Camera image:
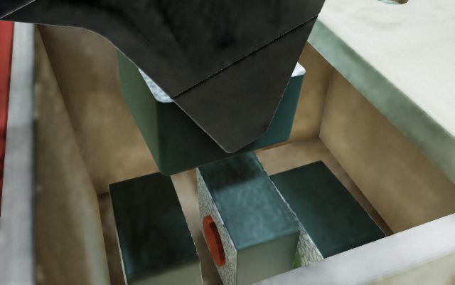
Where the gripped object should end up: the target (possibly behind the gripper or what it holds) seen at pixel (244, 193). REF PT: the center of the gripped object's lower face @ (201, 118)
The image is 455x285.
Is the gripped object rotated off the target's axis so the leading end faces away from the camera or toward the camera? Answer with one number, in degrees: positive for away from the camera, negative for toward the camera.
-1
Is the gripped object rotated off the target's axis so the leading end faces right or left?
left
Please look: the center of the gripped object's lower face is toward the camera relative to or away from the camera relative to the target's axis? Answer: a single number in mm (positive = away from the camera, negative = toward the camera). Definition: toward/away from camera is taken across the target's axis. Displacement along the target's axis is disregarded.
6.1
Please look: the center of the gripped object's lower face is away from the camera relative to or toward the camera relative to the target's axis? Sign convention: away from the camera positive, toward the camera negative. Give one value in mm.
6.1
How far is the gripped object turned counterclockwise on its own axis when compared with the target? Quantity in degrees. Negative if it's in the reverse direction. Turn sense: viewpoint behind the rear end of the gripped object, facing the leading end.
5
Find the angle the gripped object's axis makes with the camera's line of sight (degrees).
51 deg
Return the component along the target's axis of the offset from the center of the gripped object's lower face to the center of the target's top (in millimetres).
25.9 mm
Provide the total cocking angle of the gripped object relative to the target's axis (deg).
5 deg
